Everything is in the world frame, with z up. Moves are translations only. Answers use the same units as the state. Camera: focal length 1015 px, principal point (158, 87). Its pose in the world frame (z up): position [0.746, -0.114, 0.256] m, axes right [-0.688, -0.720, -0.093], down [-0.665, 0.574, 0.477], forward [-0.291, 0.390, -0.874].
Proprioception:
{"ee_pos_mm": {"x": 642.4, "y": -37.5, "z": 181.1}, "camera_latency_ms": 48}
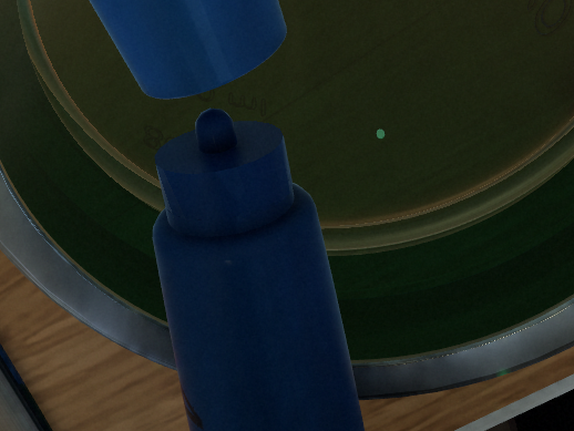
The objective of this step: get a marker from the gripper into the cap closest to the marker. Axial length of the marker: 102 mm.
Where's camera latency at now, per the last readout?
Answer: 48 ms
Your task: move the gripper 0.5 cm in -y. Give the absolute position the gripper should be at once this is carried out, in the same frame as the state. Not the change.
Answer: {"x": 642.4, "y": -42.5, "z": 181.1}
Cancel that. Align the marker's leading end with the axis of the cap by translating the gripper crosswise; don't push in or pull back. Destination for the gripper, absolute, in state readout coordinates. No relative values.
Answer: {"x": 641.6, "y": -39.6, "z": 180.9}
